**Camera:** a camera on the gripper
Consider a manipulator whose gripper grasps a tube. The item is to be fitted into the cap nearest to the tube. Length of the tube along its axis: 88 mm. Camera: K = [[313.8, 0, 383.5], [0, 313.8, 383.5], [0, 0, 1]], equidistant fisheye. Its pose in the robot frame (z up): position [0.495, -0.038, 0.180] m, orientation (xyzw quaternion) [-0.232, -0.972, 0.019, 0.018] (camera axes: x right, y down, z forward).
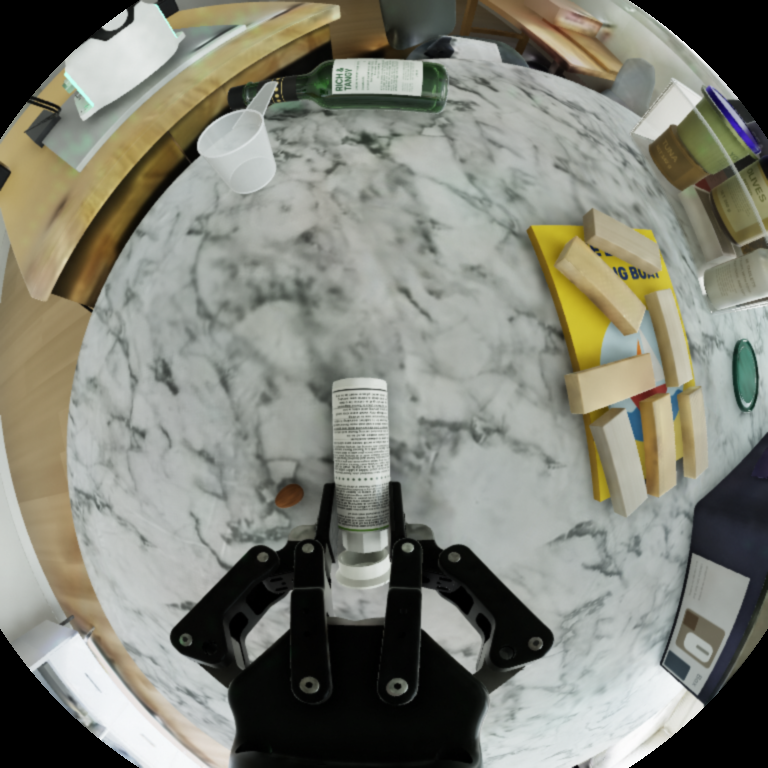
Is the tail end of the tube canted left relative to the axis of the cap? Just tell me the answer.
No
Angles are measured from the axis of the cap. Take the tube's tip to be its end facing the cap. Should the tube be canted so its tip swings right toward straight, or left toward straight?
Right
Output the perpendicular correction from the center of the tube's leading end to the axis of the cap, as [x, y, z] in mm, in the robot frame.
[2.8, -0.7, -8.4]
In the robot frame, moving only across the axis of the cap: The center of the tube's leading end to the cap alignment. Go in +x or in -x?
+x
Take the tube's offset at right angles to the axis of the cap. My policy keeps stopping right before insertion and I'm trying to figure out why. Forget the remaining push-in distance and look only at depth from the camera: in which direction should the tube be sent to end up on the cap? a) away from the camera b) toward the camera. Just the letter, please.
a
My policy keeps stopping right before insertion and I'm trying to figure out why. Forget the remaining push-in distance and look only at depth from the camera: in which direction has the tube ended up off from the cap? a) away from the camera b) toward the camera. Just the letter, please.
b
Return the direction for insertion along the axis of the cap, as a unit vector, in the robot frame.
[0.35, 0.94, 0.04]
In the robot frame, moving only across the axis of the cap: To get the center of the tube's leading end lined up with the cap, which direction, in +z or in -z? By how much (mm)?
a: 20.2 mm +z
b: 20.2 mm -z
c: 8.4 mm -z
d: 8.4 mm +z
c
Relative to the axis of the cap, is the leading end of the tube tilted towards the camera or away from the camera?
Towards
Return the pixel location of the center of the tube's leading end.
(365, 545)
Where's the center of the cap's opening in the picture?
(363, 555)
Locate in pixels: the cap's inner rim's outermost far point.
(361, 546)
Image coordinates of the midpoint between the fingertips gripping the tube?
(363, 493)
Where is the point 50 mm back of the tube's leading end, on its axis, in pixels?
(361, 454)
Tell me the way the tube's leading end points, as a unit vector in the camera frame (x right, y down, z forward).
[0.03, 0.99, -0.16]
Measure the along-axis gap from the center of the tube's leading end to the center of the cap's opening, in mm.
10.0 mm
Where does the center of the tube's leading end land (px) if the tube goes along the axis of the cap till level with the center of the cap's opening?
(367, 561)
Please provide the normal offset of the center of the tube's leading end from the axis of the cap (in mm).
8.9 mm
